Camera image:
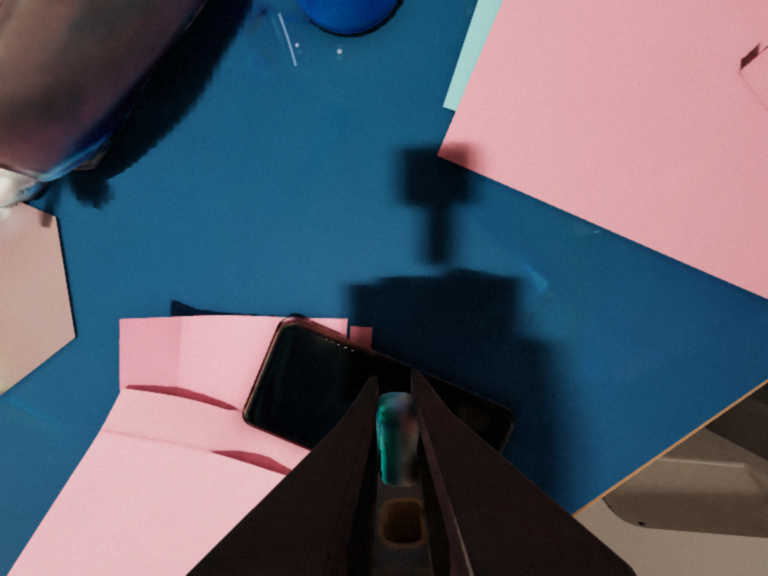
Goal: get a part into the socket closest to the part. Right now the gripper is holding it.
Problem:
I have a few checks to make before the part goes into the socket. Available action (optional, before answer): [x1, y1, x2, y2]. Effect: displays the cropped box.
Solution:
[270, 286, 560, 576]
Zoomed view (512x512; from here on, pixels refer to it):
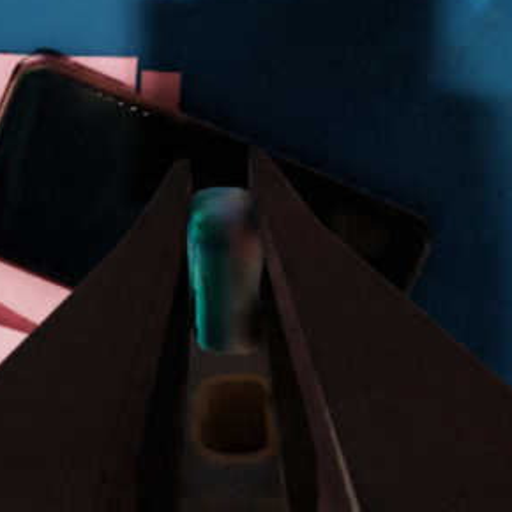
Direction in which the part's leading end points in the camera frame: [0.04, 0.99, 0.10]

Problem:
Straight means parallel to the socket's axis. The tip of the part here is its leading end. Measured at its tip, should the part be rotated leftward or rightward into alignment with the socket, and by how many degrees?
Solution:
Rightward, 3°
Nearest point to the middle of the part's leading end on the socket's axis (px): (226, 319)
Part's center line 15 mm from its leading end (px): (226, 263)
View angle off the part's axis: 49°

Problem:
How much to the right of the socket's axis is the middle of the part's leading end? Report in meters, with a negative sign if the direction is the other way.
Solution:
0.0002
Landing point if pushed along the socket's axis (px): (238, 431)

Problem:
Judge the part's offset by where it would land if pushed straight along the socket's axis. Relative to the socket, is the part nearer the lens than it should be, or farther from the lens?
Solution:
Nearer

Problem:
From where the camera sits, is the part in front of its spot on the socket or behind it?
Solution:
in front
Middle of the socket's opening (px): (235, 414)
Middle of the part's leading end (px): (228, 332)
